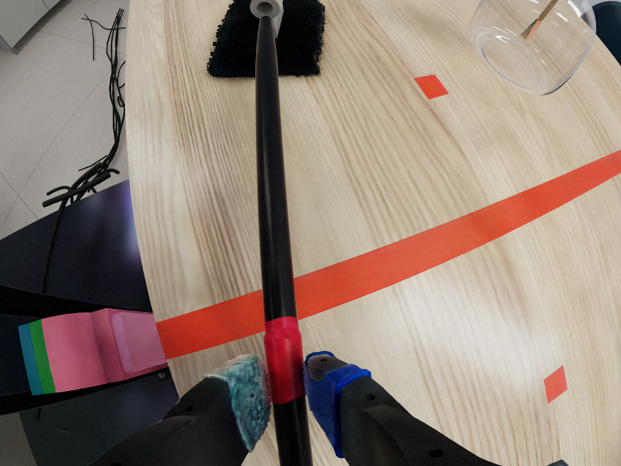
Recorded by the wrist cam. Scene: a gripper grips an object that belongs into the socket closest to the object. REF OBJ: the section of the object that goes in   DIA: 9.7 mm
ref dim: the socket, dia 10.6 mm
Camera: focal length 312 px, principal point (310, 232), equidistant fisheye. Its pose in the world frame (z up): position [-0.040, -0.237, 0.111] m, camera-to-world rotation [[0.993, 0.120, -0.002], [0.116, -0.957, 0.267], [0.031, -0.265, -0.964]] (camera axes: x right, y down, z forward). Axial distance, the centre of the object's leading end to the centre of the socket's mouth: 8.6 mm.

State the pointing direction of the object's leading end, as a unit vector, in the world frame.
[-0.21, 0.98, -0.05]

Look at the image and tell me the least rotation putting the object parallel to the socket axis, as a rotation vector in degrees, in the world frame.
[3, 0, -10]

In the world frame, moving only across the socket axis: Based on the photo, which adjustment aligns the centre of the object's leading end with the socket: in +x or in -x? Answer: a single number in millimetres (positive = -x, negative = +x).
1.9

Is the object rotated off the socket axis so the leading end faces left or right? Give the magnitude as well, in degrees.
Left, 9°

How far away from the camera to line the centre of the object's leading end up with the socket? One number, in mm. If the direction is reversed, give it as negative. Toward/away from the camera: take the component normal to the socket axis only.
-1.8

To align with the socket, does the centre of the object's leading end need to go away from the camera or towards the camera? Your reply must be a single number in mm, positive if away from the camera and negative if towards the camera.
-1.8

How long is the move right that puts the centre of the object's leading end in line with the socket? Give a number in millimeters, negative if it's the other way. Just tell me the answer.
-2.6

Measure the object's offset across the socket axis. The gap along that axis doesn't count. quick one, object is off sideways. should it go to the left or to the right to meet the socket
to the left

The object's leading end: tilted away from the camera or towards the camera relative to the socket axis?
Away

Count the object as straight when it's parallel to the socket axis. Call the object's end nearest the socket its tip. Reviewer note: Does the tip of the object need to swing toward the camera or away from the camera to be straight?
The tip needs to swing 6° toward the camera.

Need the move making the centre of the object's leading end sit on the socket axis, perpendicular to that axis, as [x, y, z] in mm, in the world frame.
[-1.9, -0.1, 2.6]
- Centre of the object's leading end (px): (265, 18)
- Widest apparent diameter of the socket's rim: 16 px
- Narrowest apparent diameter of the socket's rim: 13 px
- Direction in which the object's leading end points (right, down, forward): [-0.10, -0.94, 0.31]
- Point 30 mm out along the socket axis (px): (255, 35)
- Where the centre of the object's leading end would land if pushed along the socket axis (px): (268, 11)
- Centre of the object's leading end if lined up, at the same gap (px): (262, 15)
